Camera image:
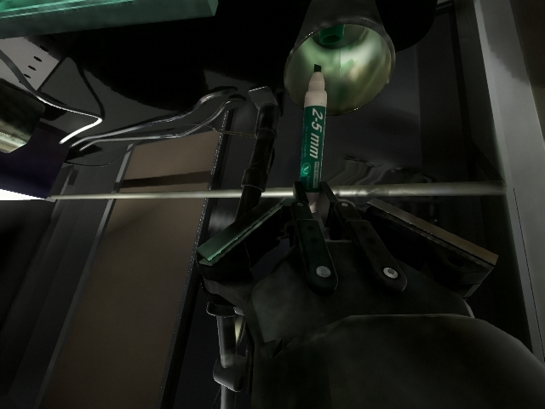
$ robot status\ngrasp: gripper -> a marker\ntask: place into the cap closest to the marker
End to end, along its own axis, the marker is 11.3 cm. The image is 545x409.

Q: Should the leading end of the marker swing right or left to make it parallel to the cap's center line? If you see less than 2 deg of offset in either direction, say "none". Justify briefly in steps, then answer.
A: Leading end at x=317, y=64
50 mm back along its center line: x=312, y=134
If it were straight, that would be at x=313, y=135
The difference has a component of 1.0 px left
At about 1.25 px/mm, that's 1.0 / 1.25 = 0.8 mm
Its back end leans asin(0.8 / 50) = 1° that way, so its leading end points right
Final answer: none
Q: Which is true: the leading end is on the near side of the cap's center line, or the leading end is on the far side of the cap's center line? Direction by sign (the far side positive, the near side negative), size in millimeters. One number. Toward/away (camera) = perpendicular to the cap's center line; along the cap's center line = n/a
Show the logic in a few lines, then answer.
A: Leading end at x=317, y=64, cap at x=331, y=39
Gap along the axis ≈ 14.4 mm
Pushed straight in, it lands at x=318, y=40
Its miss has a component of 0.0 px to the far side
Scale that way ≈ 0.65 px/mm
Offset = 0.0 / 0.65 = 0.0 mm
Final answer: 0.0
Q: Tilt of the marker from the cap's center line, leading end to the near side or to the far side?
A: far side
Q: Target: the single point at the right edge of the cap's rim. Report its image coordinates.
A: x=340, y=38
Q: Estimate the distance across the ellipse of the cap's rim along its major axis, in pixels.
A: 18 px
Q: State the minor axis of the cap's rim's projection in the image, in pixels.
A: 8 px
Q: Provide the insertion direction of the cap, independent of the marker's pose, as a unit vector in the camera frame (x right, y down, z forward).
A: [-0.01, -0.95, -0.31]
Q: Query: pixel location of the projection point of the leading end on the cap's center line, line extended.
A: x=329, y=63
